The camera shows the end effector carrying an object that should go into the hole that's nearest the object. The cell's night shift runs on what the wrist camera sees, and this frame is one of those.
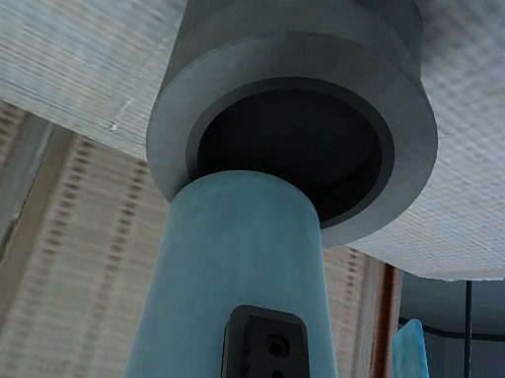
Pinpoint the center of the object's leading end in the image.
(243, 222)
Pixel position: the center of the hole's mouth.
(288, 167)
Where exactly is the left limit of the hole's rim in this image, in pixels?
(197, 163)
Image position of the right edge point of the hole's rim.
(380, 171)
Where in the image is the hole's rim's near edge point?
(295, 88)
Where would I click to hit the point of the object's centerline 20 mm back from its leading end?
(240, 257)
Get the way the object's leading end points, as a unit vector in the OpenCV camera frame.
[0.04, -0.70, 0.72]
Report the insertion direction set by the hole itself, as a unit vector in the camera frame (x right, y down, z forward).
[0.05, -0.71, 0.71]
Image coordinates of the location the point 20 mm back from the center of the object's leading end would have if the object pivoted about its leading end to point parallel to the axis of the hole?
(240, 257)
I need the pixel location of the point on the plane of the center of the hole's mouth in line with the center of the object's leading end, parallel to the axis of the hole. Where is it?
(243, 218)
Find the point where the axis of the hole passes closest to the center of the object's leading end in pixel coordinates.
(288, 170)
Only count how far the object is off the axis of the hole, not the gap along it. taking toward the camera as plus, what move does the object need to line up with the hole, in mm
+33 mm
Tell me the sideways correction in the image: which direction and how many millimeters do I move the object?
Right, 18 mm
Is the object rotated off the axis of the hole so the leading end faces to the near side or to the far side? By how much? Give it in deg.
1° to the far side
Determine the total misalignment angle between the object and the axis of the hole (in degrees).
1
